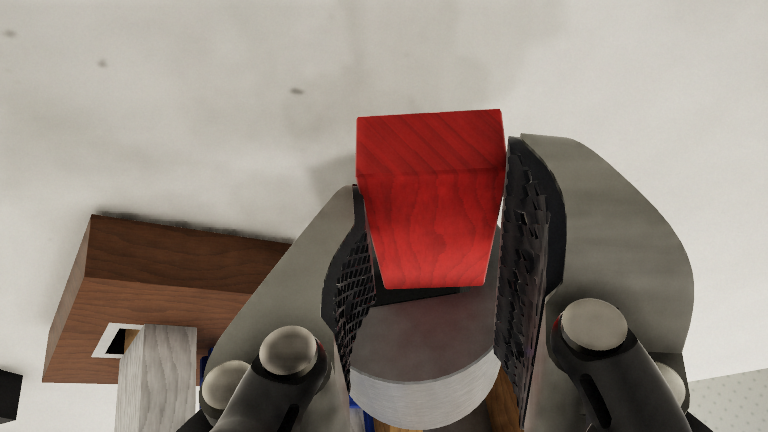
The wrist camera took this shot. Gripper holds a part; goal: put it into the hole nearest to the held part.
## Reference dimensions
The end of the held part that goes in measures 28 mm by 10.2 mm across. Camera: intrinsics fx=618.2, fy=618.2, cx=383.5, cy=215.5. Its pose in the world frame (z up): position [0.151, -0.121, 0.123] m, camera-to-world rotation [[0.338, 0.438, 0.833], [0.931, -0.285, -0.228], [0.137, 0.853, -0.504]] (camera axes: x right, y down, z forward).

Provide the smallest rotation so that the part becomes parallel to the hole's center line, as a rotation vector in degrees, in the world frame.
[0, -2, 0]
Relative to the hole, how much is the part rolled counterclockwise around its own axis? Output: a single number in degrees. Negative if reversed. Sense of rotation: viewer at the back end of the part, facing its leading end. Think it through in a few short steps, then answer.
Across its leading end, its midline runs from x=384, y=281 to x=483, y=278
Matched to the hole, that would run from x=384, y=288 to x=482, y=271
So it's rolled about 8° clockwise
Final answer: -8
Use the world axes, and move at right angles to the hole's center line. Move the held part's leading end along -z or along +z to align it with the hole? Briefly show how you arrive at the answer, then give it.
Move right ≈ -6.8 mm, along [0.26, 0.96, 0.10]
Move farther from the camera ≈ 2.2 mm, along [0.02, 0.09, -1.00]
z: -6.8 × 0.1 + 2.2 × -1.0 = -2.9 mm
Final answer: -z
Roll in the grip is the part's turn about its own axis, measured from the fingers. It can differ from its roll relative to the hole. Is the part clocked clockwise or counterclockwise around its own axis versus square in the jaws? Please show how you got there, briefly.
Across its leading end, its midline runs from x=384, y=281 to x=483, y=278
Square in the fingers, that would run from x=384, y=280 to x=483, y=279
So it's rolled about 2° counterclockwise
Final answer: counterclockwise
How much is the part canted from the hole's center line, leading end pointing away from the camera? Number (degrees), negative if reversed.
2
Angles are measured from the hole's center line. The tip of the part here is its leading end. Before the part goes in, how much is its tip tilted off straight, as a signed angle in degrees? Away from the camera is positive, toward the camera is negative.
+2°
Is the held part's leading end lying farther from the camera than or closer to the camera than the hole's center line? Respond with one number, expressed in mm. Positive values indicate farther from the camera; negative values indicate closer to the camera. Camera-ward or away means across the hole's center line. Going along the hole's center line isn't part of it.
-2.2
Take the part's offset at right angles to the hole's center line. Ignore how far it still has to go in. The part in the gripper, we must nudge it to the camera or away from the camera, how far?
Away from the camera, 2.2 mm.
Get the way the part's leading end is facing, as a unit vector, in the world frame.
[0.97, -0.26, -0.03]
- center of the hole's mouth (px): x=409, y=275
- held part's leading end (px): x=433, y=280
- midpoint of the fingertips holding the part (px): x=433, y=199
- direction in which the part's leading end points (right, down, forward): [0.08, 0.47, 0.88]
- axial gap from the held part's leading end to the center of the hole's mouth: 0.6 mm
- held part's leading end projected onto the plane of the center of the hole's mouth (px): x=433, y=280
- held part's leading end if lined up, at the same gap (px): x=409, y=274
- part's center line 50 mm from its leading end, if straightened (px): x=430, y=184
